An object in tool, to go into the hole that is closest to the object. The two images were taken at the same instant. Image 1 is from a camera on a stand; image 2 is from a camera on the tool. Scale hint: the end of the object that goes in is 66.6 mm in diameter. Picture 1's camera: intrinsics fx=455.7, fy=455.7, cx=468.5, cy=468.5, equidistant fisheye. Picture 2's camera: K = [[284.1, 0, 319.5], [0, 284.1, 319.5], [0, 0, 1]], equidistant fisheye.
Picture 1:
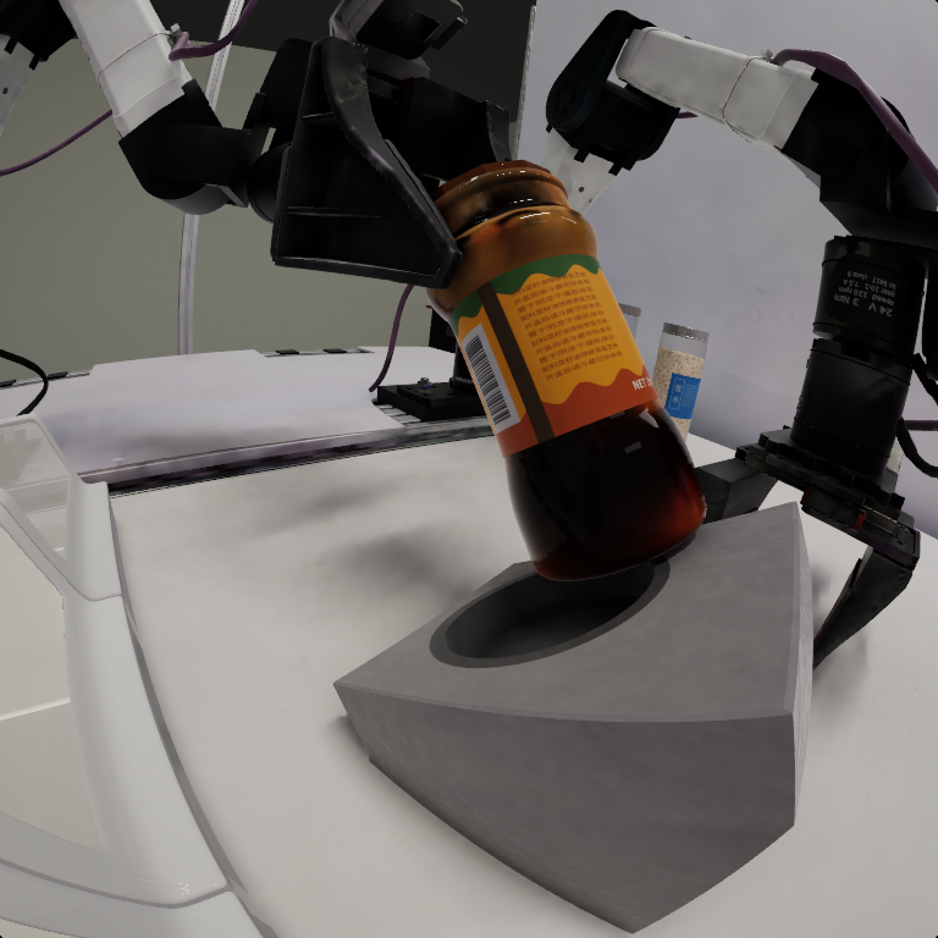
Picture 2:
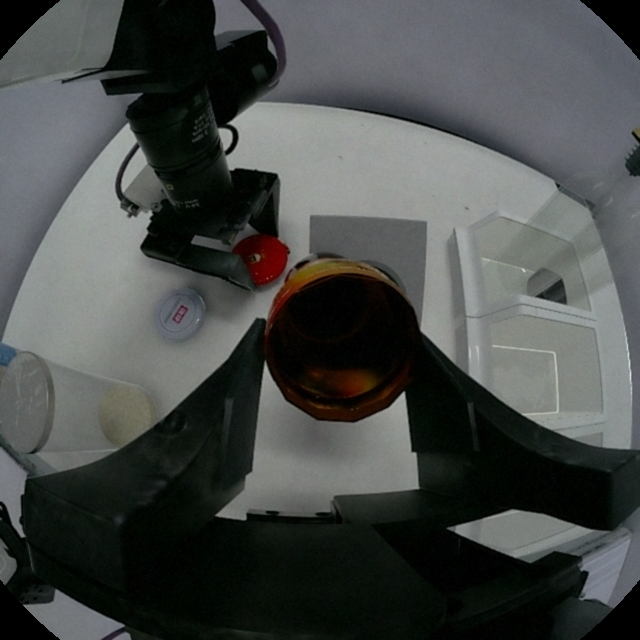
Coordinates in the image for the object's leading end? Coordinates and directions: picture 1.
[623, 545]
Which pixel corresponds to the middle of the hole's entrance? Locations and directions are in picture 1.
[547, 600]
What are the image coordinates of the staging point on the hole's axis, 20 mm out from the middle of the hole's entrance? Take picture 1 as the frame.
[526, 542]
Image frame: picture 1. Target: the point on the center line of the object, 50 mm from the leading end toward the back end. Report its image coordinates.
[575, 415]
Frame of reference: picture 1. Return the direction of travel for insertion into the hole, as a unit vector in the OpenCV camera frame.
[0.35, 0.94, 0.00]
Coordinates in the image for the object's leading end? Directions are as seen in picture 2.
[323, 290]
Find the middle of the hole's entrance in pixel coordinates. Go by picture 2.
[365, 305]
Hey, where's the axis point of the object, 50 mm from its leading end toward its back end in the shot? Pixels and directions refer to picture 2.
[328, 304]
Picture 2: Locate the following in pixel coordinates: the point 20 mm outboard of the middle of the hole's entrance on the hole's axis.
[370, 310]
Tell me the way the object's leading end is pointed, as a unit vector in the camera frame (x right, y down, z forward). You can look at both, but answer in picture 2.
[-0.05, -0.27, 0.96]
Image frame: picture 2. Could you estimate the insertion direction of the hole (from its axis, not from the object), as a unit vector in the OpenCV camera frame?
[-0.06, -0.26, 0.96]
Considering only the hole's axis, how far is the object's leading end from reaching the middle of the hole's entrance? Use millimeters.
1.8 mm
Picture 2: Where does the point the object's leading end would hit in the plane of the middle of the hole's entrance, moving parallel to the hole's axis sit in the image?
[323, 290]
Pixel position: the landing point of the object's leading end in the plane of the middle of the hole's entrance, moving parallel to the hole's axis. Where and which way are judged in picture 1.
[624, 550]
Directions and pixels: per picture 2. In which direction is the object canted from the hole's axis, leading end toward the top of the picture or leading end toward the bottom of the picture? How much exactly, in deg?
Up, 1°
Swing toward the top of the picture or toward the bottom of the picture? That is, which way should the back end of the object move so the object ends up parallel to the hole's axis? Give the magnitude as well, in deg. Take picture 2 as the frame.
Up, 1°
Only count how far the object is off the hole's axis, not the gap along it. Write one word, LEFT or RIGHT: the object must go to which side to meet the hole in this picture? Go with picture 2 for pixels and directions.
RIGHT
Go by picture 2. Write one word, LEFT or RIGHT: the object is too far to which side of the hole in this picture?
LEFT
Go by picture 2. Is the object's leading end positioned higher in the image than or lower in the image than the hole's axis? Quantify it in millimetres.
Higher, 13.2 mm
